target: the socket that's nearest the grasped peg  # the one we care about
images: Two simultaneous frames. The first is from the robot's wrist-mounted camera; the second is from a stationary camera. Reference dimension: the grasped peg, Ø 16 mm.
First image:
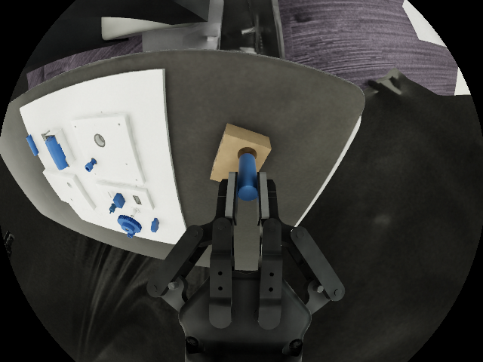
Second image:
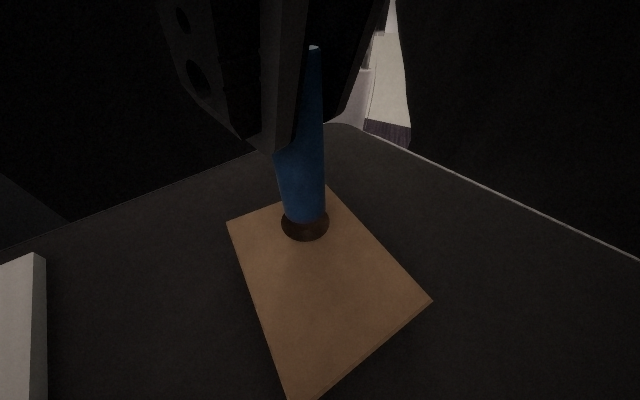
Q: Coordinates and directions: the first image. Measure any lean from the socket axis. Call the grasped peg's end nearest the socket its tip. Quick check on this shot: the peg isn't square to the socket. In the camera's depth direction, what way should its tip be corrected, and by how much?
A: Toward the camera, 6°
